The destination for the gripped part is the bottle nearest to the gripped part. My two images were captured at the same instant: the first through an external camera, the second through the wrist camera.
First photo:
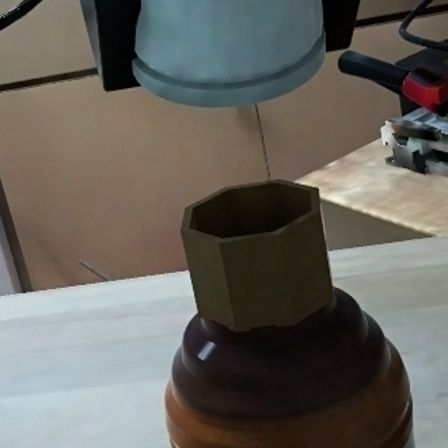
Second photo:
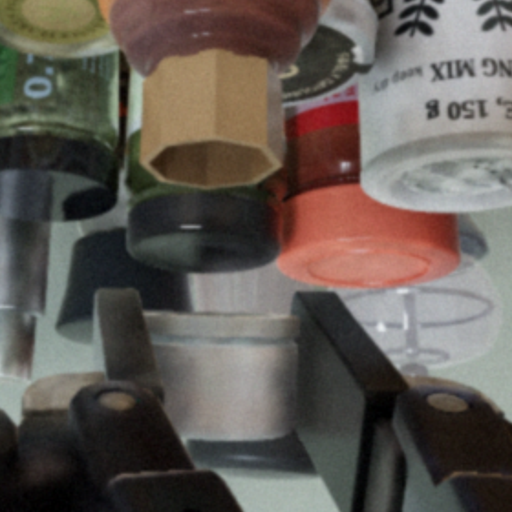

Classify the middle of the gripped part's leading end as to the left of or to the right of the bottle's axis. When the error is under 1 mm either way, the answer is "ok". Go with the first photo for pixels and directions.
ok
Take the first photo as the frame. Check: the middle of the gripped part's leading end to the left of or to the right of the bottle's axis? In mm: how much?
Right, 0.8 mm
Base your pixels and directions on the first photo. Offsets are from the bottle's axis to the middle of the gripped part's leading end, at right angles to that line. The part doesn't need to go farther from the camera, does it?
Yes, it does.
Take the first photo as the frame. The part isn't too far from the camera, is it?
No, it isn't.
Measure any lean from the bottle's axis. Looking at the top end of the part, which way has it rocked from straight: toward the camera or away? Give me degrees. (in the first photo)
Toward the camera, 14°
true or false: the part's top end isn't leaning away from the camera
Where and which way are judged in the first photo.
true
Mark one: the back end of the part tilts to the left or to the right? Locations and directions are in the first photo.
right
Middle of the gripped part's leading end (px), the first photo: (227,57)
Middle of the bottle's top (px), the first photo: (250,209)
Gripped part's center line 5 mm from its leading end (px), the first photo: (225,28)
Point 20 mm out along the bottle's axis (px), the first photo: (229,95)
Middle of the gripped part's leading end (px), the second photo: (209,313)
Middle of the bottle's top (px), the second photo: (210,165)
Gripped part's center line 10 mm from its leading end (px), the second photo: (209,373)
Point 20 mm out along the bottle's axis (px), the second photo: (209,273)
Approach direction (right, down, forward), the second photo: [0.08, -0.94, 0.32]
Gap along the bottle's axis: 26.6 mm
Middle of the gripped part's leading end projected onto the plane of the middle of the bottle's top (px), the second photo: (211,168)
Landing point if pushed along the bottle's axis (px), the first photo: (256,212)
